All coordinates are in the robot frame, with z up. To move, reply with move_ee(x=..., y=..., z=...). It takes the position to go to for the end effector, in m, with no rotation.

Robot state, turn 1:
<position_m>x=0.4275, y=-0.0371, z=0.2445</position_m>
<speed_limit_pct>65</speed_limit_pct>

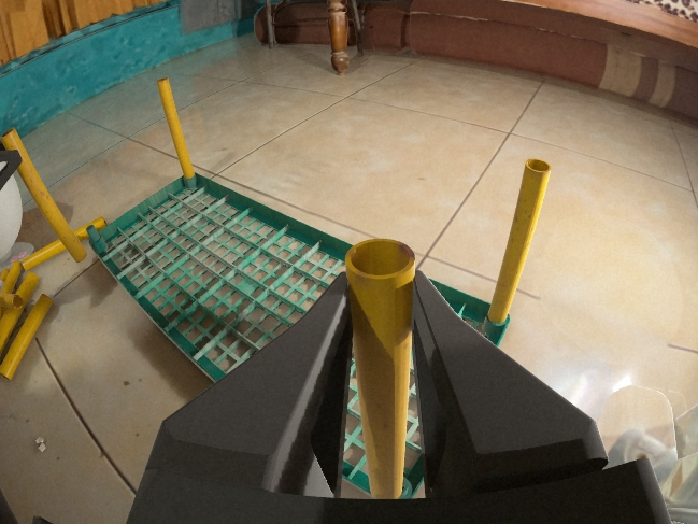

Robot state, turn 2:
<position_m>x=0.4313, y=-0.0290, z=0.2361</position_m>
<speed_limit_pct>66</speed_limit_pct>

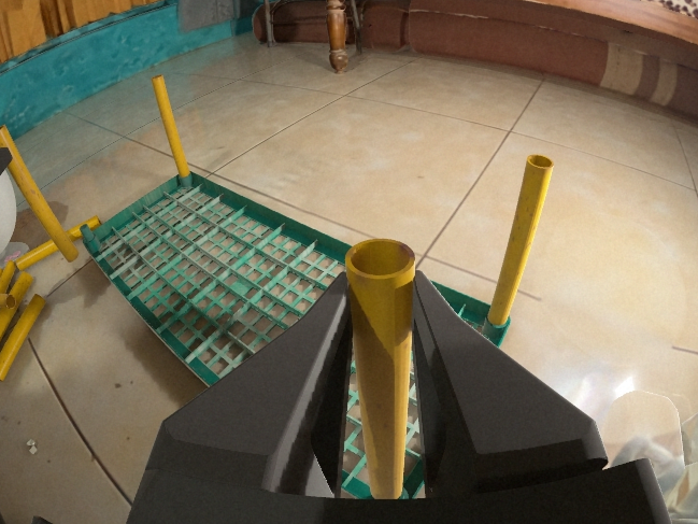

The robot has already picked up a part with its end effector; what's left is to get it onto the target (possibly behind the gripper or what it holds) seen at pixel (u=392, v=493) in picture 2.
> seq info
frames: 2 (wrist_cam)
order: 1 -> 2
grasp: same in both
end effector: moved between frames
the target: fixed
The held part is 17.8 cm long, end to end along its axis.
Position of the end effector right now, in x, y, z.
x=0.4313, y=-0.0290, z=0.2361
